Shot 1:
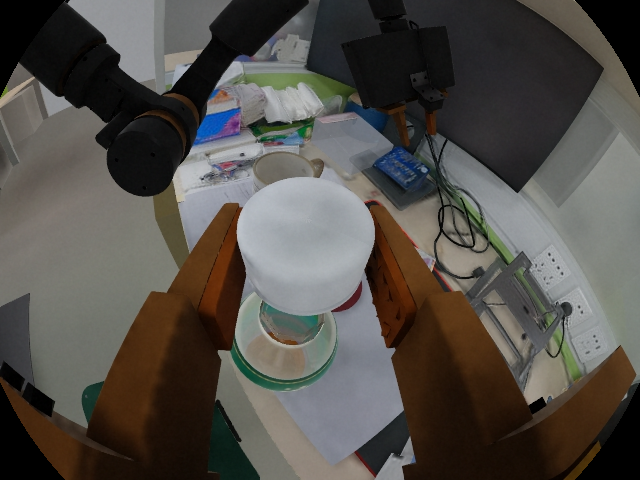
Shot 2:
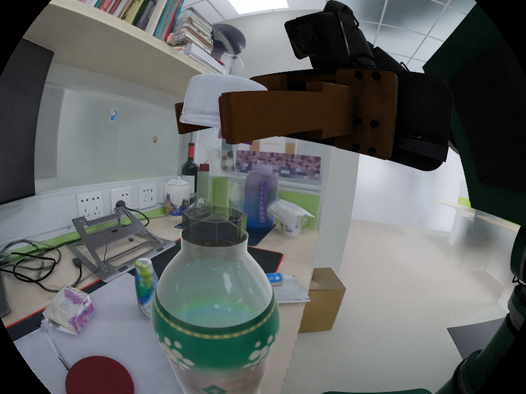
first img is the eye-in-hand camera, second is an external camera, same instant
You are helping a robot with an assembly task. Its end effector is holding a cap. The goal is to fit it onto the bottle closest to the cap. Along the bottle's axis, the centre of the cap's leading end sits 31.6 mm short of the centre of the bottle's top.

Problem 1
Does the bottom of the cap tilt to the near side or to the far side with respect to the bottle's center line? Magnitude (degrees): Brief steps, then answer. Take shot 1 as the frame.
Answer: Bottom at (304, 260)
10 mm back along its center line: (305, 236)
If it were straight, that would be at (312, 236)
The difference has a component of 1.5 px to the near side
At about 3.5 px/mm, that's 1.5 / 3.5 = 0.4 mm
Its top leans asin(0.4 / 10) = 2° that way, so its bottom points to the far side
Final answer: Far side, 2°

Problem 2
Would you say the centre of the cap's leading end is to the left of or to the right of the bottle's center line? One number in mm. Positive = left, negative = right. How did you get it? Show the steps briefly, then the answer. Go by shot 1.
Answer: Bottom at (304, 260), bottle at (294, 305)
Gap along the axis ≈ 31.6 mm
Pushed straight on, it lands at (290, 303)
Its miss has a component of 4.8 px left
Scale that way ≈ 2.71 px/mm
Offset = 4.8 / 2.71 = 1.8 mm
Final answer: 1.8
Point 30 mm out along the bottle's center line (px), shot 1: (309, 265)
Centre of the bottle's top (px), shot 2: (215, 212)
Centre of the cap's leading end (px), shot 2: (221, 127)
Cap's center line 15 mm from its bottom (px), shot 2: (229, 87)
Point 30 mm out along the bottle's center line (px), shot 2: (220, 132)
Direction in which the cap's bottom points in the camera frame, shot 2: [-0.19, 0.94, 0.28]
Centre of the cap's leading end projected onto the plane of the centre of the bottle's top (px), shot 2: (215, 213)
